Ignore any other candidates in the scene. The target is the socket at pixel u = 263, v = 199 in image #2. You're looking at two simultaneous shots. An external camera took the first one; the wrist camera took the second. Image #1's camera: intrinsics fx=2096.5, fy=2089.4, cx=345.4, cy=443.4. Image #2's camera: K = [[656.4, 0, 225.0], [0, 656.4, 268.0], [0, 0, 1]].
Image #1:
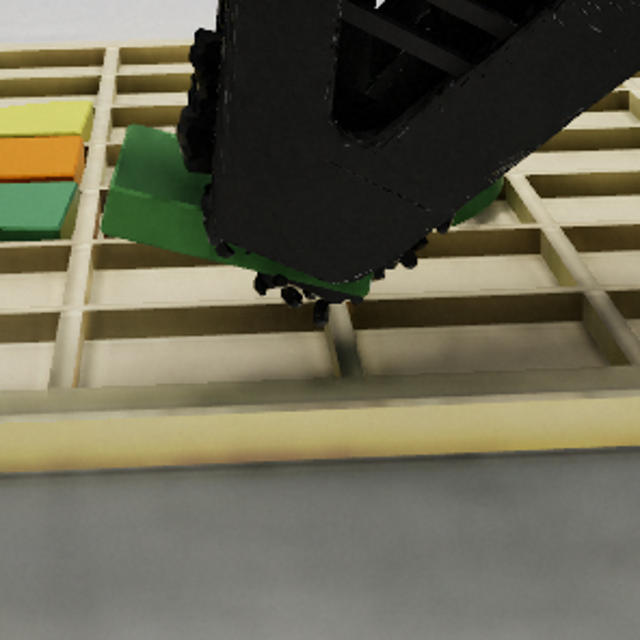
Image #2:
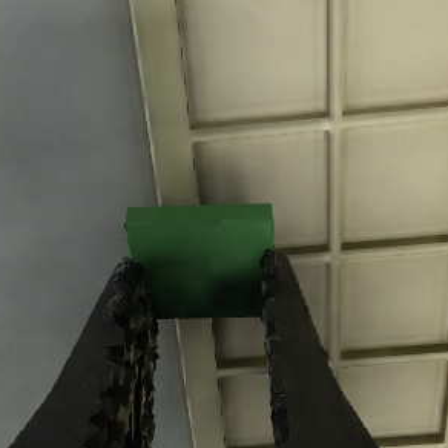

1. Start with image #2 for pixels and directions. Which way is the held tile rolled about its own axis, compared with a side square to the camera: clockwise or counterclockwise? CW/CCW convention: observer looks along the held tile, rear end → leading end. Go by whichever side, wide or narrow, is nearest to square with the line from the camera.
counterclockwise
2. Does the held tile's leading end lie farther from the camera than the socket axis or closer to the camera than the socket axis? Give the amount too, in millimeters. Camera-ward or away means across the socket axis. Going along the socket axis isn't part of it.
4.4 mm farther
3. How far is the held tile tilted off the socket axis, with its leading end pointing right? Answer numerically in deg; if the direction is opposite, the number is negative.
1
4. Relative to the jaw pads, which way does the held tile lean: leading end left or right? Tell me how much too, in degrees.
0°
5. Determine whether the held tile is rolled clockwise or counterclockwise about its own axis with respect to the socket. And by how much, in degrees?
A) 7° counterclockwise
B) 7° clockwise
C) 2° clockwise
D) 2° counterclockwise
C
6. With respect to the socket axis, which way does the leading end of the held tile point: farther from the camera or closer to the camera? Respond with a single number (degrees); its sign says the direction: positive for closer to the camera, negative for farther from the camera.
16
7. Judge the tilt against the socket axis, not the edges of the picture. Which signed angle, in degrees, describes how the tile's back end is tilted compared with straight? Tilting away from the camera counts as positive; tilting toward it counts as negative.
+16°
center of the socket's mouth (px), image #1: [205, 342]
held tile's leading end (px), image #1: [237, 228]
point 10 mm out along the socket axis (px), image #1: [201, 252]
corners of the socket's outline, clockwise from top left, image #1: [81, 311], [326, 301], [342, 377], [68, 389]
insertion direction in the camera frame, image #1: [0.02, 0.94, 0.35]
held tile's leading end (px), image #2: [204, 256]
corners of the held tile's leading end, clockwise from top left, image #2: [126, 205], [273, 201], [272, 299], [145, 302]
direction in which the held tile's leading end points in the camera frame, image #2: [0.01, -0.72, 0.70]
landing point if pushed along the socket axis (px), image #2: [206, 220]
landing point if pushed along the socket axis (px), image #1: [243, 377]
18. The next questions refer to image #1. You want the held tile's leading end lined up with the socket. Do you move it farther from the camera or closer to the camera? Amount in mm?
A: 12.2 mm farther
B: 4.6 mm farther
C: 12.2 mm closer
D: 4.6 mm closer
A
